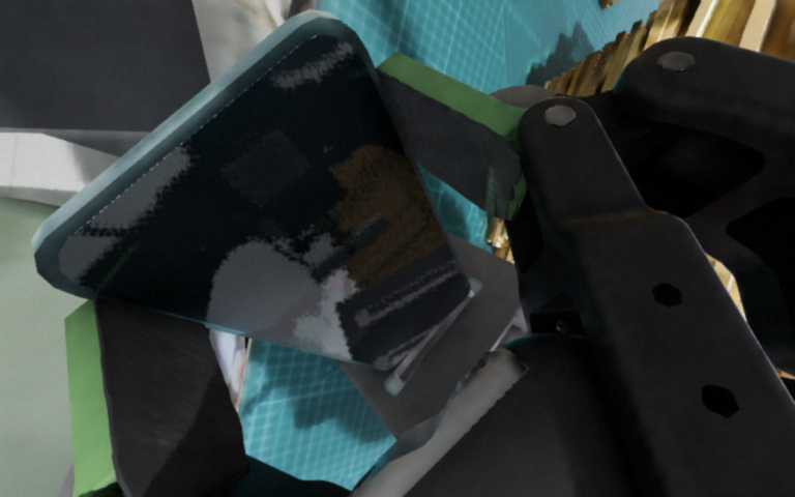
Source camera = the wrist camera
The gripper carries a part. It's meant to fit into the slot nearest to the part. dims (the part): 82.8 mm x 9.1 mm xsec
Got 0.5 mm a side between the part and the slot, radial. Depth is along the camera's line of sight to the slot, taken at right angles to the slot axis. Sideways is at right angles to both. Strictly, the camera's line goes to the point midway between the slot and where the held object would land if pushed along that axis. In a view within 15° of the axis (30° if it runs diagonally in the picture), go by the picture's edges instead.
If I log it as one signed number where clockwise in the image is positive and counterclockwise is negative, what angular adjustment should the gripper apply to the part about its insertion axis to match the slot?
-11°
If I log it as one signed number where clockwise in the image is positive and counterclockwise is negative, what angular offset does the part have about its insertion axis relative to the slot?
11°
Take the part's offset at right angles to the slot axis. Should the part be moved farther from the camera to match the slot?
No
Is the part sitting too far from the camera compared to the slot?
Yes
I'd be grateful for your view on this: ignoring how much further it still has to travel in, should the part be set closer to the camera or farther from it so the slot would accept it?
closer
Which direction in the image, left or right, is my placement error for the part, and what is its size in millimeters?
Left, 4 mm
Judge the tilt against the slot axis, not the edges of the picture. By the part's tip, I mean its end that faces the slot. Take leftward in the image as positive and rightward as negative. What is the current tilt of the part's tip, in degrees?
-8°
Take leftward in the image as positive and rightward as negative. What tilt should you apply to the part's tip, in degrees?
8°
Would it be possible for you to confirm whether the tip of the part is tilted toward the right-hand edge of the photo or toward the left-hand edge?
It is tilted toward the right-hand edge.
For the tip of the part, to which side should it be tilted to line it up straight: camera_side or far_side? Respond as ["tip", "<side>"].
["tip", "camera_side"]
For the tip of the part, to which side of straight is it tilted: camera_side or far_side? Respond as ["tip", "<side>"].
["tip", "far_side"]
